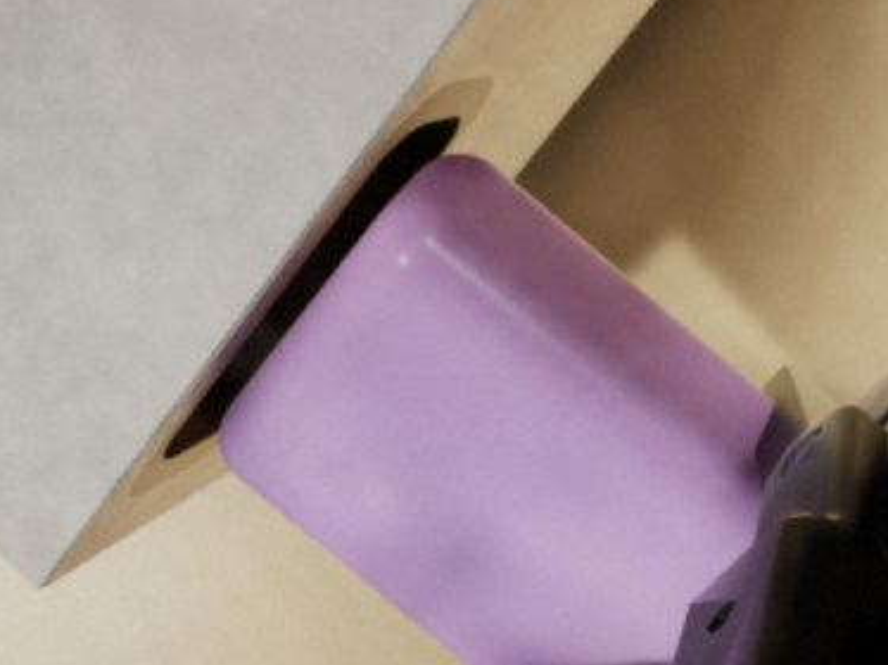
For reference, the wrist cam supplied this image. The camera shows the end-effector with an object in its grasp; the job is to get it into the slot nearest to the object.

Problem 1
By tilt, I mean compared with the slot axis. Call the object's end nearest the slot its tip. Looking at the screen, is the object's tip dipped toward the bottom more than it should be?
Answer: Yes
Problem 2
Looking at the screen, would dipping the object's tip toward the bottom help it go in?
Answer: No
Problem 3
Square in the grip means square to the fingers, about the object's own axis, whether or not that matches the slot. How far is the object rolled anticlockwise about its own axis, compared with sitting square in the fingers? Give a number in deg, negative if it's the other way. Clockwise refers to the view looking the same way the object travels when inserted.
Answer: 29
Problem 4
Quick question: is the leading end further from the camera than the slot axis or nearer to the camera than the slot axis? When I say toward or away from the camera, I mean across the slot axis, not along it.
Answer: Nearer
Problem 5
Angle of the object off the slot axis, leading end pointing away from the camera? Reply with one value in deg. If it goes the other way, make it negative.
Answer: -10
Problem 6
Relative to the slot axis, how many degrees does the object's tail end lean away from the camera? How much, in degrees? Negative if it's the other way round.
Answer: 10
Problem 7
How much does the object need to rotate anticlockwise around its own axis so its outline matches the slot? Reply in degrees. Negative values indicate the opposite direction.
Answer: -20
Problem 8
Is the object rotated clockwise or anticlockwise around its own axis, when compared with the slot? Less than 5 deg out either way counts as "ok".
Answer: Anticlockwise
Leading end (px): (318, 295)
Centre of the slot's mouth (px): (311, 291)
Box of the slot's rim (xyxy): [146, 111, 473, 472]
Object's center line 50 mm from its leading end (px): (661, 580)
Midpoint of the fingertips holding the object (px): (701, 584)
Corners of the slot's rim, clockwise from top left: (403, 128), (473, 111), (236, 421), (146, 472)
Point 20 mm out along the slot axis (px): (437, 405)
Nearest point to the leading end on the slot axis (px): (328, 307)
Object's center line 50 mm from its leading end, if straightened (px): (658, 604)
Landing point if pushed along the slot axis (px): (299, 278)
